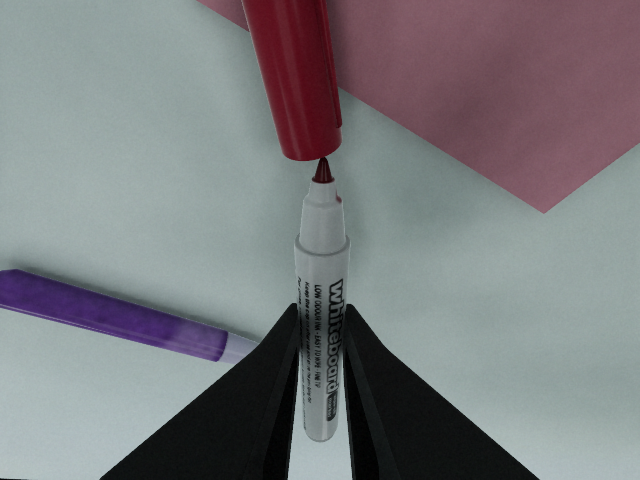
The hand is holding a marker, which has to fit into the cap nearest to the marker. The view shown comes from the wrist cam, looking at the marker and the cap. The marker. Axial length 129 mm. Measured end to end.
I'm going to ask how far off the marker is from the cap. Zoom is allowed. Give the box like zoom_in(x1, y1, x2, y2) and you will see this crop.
zoom_in(250, 100, 410, 260)
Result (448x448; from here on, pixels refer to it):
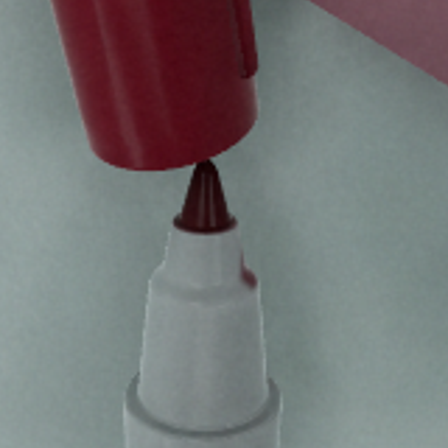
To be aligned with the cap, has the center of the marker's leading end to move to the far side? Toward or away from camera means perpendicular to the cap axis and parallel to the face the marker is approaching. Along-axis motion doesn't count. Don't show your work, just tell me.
Yes
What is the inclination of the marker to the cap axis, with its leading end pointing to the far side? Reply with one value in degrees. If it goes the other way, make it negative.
11
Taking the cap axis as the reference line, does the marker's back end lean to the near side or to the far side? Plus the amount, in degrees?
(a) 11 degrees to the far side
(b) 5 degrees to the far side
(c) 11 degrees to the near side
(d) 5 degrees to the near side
c
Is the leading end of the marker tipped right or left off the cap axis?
Right
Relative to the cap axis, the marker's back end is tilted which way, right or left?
Left
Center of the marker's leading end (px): (205, 155)
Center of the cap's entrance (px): (173, 124)
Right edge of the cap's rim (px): (249, 107)
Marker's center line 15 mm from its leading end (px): (203, 306)
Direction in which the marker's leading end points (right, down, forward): [0.01, -0.84, -0.55]
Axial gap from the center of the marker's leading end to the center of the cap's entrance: 2 mm
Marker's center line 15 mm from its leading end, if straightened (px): (230, 287)
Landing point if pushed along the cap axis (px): (202, 136)
